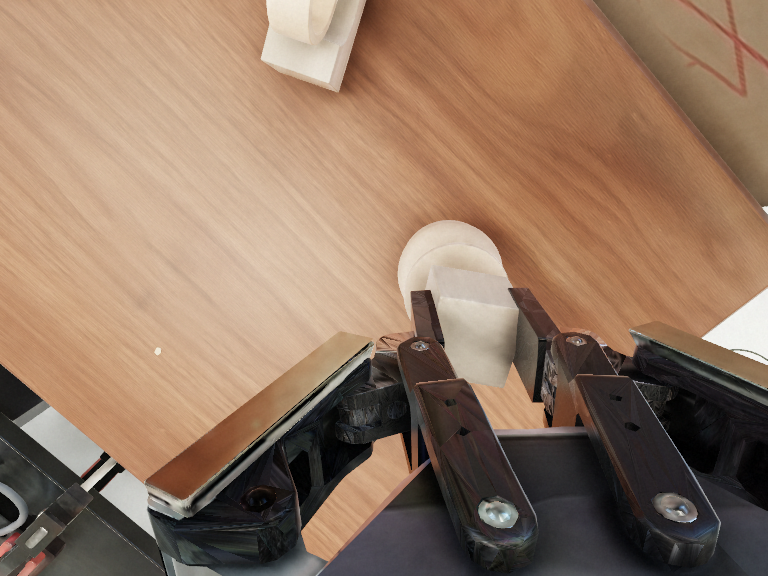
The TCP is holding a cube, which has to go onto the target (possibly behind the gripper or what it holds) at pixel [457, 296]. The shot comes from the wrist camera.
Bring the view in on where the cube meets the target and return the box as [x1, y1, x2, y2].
[380, 160, 570, 350]
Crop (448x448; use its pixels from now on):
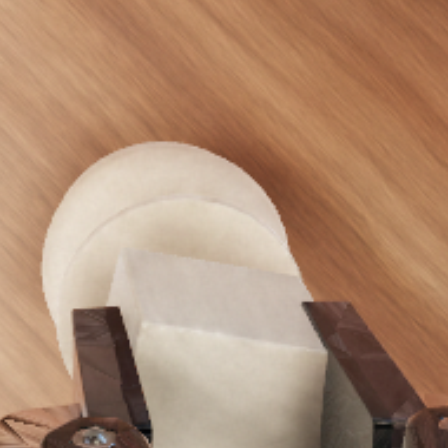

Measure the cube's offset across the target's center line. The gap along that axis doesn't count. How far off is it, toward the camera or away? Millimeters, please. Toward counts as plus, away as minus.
-2.0 mm

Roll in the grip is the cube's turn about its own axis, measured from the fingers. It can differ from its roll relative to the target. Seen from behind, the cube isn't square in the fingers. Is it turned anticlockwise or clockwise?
clockwise

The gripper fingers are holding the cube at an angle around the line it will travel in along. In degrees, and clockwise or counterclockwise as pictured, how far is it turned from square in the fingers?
13 degrees, clockwise

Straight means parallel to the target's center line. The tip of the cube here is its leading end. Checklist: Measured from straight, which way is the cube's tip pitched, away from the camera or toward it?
The tip is pitched 8° toward the camera.

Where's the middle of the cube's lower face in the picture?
(188, 343)

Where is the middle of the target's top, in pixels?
(181, 322)

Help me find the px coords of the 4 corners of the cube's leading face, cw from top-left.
(120, 242), (300, 275), (251, 437), (81, 407)

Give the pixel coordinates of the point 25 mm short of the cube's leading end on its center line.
(212, 417)

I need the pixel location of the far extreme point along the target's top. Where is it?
(217, 435)

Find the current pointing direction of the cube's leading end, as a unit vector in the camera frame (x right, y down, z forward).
[0.01, -0.37, 0.93]

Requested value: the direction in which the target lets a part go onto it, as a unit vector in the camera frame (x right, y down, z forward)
[0.06, -0.25, 0.97]

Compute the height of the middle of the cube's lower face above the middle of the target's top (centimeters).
0.52 cm

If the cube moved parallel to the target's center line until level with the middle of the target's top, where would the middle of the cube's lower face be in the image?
(185, 334)

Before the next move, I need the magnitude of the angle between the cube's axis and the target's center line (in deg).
8°
